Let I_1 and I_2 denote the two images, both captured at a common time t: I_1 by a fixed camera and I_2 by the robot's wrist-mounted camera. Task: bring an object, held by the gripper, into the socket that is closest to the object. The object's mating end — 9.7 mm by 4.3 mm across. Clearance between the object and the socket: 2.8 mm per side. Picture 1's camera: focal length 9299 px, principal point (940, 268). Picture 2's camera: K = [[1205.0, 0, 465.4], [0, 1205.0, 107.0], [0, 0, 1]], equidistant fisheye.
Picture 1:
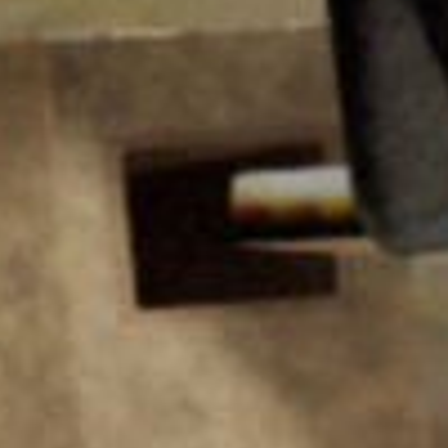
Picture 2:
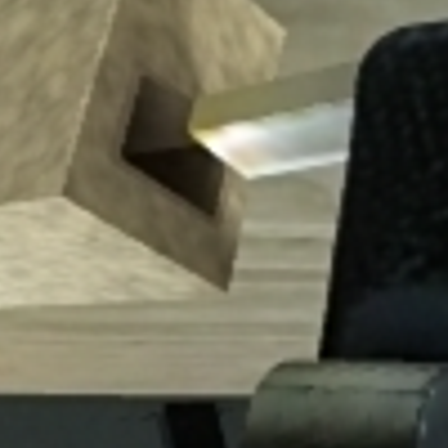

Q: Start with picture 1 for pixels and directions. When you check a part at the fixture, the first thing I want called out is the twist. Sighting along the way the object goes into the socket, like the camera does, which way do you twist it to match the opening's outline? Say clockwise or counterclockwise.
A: counterclockwise
